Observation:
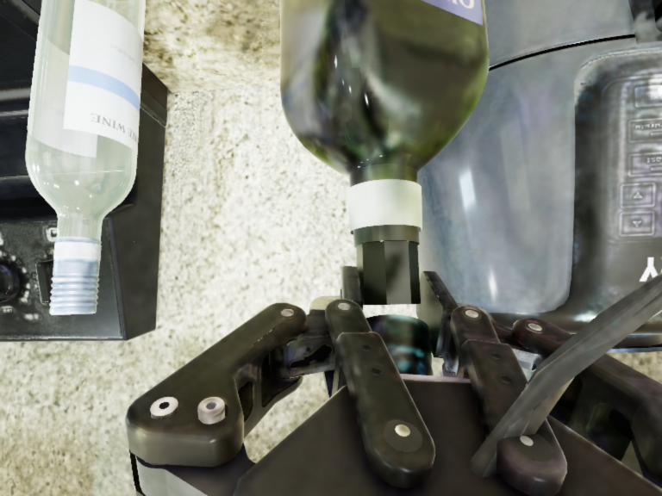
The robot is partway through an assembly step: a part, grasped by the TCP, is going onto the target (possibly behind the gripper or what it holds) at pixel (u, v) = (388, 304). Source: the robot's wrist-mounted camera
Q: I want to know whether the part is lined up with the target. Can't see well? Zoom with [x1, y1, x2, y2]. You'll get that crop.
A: [320, 280, 430, 390]
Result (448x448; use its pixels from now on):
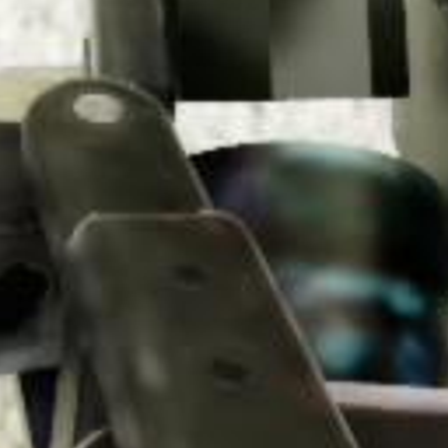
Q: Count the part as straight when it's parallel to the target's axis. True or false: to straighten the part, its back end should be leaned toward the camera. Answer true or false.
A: false
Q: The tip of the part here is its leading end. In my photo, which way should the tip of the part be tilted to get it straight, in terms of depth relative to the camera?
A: Toward the camera
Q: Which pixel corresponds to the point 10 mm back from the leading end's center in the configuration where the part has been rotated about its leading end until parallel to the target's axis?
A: [291, 305]
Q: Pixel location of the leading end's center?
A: [287, 204]
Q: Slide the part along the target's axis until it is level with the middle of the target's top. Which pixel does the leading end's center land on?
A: [283, 99]
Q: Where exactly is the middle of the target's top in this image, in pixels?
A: [279, 99]
